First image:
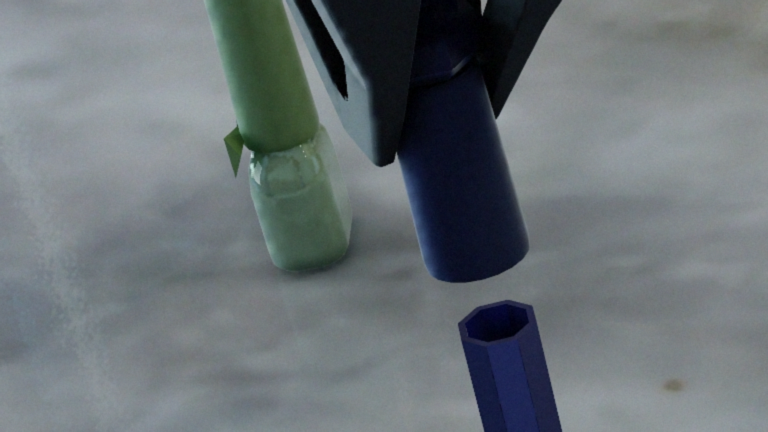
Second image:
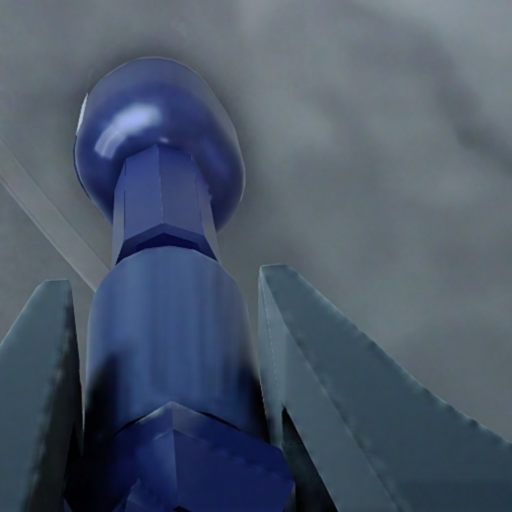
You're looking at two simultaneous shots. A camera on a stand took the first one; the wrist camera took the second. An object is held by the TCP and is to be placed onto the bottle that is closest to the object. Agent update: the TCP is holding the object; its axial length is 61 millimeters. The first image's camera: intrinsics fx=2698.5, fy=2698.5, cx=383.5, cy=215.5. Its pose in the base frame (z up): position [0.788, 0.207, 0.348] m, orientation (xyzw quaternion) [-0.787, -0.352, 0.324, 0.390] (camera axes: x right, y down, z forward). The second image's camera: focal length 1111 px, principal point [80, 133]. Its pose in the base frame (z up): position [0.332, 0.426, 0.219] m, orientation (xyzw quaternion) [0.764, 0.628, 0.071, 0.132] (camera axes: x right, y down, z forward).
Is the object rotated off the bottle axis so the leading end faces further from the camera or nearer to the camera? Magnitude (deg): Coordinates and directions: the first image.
3 degrees nearer

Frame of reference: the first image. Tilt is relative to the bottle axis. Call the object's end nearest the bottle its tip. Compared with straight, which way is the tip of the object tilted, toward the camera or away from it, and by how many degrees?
Toward the camera, 3°

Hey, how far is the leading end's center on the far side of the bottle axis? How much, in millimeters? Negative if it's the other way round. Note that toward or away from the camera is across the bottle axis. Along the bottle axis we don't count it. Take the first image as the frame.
0.5

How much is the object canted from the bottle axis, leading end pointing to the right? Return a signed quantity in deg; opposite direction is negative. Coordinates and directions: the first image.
0
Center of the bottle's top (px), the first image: [496, 322]
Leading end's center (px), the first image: [477, 254]
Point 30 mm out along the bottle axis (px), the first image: [462, 190]
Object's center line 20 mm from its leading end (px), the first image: [453, 163]
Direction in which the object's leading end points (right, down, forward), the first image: [0.25, 0.86, 0.44]
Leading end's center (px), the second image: [168, 319]
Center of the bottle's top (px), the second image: [166, 274]
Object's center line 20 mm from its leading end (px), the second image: [172, 392]
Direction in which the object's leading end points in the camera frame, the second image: [0.05, -0.24, 0.97]
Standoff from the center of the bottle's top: 15.4 mm
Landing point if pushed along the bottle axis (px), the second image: [166, 271]
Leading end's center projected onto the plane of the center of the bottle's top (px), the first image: [495, 321]

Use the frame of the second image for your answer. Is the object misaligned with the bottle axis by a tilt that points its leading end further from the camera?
Yes

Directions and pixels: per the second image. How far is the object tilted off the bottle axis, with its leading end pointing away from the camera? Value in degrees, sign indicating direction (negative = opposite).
3

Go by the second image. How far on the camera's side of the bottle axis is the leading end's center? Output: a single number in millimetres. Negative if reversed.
0.5
